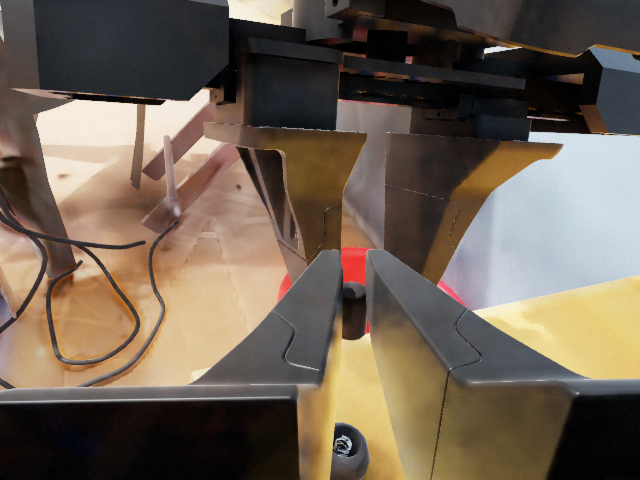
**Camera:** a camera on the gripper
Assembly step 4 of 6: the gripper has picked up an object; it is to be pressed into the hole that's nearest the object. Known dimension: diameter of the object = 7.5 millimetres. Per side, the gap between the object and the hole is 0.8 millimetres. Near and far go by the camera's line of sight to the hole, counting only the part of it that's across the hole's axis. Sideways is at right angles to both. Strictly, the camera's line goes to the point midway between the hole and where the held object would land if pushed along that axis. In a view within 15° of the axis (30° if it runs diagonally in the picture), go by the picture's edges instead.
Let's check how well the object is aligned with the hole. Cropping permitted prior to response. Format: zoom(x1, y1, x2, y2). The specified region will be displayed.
zoom(210, 250, 440, 480)
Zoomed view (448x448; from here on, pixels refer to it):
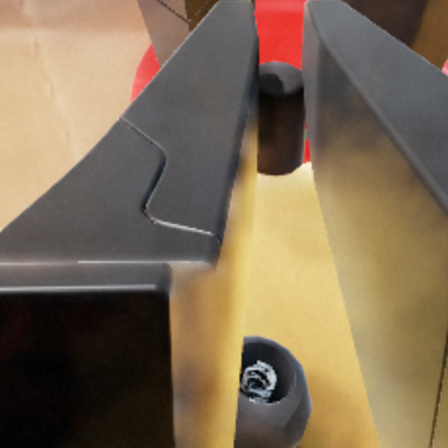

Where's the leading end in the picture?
(274, 158)

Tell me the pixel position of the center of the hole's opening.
(263, 372)

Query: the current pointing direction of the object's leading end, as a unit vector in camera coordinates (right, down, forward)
[0.00, 0.88, 0.47]

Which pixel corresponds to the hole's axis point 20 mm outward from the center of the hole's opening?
(298, 290)

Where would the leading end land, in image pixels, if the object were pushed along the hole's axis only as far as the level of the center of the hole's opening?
(217, 318)

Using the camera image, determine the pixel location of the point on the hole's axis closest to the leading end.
(330, 214)

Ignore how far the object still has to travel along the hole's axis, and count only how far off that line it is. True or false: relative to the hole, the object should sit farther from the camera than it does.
False

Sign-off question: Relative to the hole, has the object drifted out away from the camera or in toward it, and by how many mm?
Out away from the camera, 5.1 mm

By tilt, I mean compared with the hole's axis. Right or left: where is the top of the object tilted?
left

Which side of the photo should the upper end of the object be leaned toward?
The right.
